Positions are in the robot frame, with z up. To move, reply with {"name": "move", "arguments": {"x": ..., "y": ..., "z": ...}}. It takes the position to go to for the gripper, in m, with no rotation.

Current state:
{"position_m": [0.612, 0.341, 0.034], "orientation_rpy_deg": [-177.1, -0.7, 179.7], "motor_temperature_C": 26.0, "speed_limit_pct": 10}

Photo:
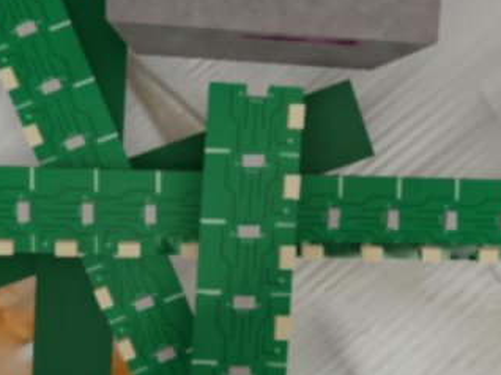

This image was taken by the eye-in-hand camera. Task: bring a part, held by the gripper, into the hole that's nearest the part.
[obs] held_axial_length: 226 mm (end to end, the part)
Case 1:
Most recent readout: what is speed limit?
10%
